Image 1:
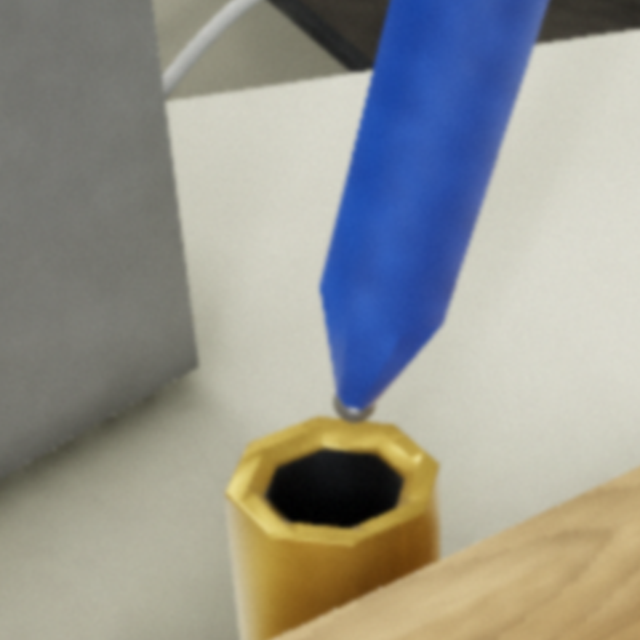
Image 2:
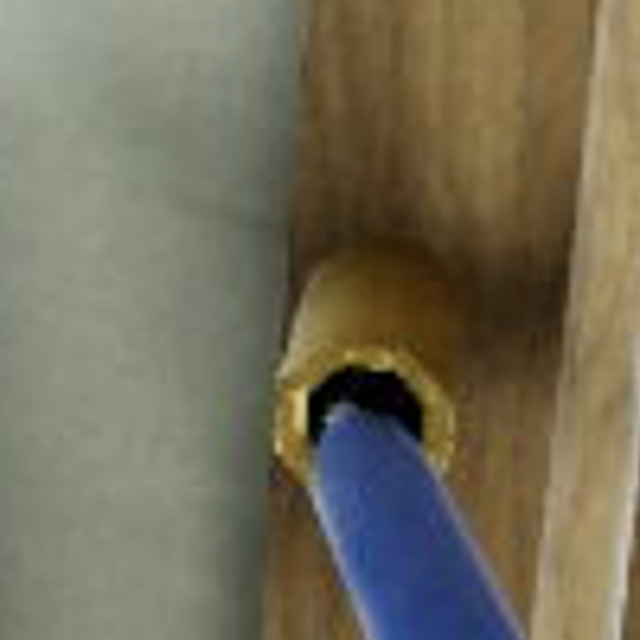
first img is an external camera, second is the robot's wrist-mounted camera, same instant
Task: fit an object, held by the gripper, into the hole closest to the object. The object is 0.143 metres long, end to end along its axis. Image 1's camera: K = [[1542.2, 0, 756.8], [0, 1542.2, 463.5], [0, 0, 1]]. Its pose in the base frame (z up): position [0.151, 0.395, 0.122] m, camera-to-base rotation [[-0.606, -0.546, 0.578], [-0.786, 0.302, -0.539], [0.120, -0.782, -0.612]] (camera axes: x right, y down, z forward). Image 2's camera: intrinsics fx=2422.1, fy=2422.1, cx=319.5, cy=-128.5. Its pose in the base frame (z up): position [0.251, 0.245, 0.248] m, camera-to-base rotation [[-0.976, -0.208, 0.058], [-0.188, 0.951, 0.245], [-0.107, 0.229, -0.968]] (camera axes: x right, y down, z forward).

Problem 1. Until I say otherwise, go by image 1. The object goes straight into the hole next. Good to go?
No. Tilt the object's tail end 13° to the left and 10° further from the camera, pivoting on its leading end. Move the object 0.3 cm nearer to the camera. Then push it straight in.

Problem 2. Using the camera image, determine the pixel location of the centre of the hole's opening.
(335, 476)

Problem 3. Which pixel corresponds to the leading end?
(350, 416)

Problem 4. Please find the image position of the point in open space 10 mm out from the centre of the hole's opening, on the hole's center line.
(329, 382)

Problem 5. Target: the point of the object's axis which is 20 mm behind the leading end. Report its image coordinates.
(400, 242)

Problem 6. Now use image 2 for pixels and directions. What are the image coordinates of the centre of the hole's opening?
(363, 426)

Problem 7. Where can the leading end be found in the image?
(341, 413)

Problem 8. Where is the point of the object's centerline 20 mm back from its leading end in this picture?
(379, 496)

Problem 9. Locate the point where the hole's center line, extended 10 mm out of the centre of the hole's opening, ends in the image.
(354, 475)

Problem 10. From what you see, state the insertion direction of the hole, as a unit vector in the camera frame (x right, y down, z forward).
[0.11, -0.23, 0.97]

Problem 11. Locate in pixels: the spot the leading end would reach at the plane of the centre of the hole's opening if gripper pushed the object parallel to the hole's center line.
(345, 395)

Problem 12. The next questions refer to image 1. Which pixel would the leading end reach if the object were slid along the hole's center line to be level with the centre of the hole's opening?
(352, 452)
